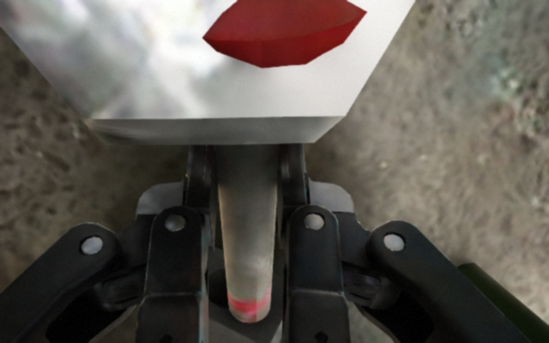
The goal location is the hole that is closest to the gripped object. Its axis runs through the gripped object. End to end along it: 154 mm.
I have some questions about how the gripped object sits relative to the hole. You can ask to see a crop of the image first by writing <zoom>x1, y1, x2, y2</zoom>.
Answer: <zoom>160, 163, 340, 343</zoom>
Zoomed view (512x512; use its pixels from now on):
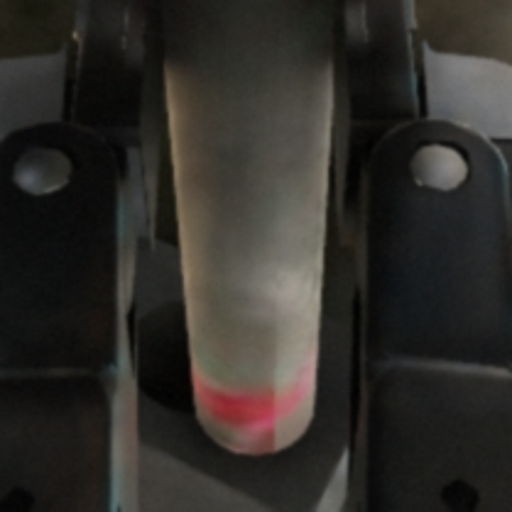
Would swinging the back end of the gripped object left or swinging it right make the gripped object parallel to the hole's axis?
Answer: Right
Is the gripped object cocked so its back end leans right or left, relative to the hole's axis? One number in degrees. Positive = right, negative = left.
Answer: -6
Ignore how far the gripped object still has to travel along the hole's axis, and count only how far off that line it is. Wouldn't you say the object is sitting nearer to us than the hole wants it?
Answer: Yes
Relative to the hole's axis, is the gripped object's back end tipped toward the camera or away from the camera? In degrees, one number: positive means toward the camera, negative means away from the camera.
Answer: 2
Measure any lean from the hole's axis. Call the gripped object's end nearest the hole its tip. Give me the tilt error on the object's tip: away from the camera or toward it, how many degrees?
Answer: Away from the camera, 2°
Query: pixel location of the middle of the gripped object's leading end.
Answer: (254, 401)
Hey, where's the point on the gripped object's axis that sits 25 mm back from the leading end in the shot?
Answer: (251, 311)
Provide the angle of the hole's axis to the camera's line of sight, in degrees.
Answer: 34
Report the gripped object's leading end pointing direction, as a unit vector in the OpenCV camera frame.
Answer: [-0.02, 0.74, 0.68]
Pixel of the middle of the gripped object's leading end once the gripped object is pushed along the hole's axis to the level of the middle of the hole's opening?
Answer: (254, 405)
